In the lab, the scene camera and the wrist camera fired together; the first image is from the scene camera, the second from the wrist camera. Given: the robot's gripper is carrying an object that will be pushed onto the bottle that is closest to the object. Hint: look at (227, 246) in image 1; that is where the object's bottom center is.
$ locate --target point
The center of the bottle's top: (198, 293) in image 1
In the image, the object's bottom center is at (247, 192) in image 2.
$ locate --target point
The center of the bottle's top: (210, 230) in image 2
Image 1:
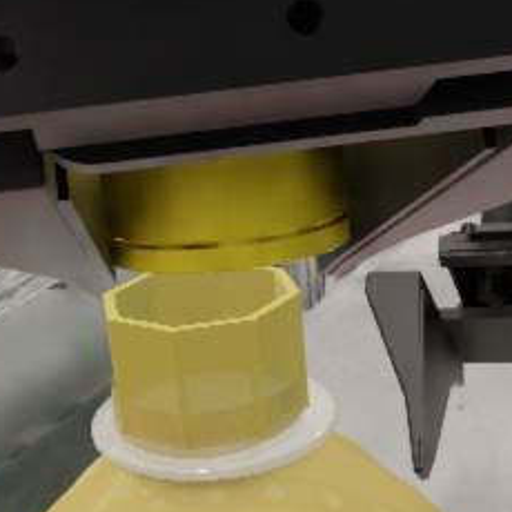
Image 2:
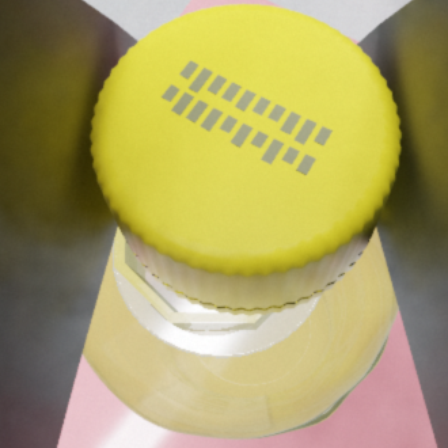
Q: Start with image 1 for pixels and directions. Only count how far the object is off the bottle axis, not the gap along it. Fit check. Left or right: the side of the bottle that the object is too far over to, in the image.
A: Right

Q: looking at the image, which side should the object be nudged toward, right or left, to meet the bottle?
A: left

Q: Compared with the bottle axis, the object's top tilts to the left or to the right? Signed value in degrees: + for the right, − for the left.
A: 0

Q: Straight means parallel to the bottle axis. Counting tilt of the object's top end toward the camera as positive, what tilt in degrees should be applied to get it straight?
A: 6°

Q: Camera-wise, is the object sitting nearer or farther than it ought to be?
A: farther

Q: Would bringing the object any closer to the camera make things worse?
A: No
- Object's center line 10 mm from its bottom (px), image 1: (220, 171)
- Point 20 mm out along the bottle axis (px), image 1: (182, 142)
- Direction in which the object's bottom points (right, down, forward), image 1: [0.12, 0.97, 0.22]
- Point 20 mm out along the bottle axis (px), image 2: (194, 188)
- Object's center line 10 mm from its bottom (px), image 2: (246, 159)
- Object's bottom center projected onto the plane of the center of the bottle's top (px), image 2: (248, 201)
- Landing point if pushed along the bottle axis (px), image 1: (230, 278)

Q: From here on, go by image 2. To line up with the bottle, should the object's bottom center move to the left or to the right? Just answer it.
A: Left

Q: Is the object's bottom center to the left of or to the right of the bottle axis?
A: Right
